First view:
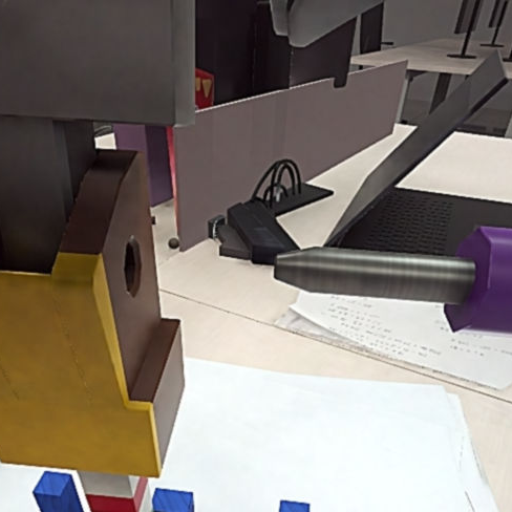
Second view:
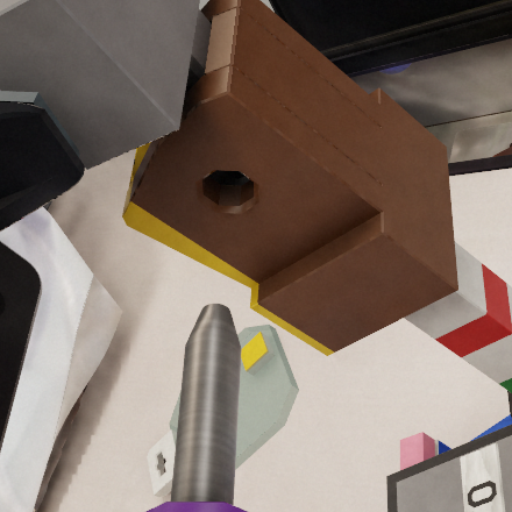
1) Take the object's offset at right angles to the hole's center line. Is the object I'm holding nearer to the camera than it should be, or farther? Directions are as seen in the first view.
It's farther than it should be.
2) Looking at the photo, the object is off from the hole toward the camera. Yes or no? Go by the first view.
No
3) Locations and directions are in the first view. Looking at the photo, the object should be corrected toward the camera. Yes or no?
Yes
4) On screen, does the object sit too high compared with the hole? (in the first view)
Yes
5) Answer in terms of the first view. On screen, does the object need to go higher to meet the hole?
No
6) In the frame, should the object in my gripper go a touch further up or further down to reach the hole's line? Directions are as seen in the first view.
down
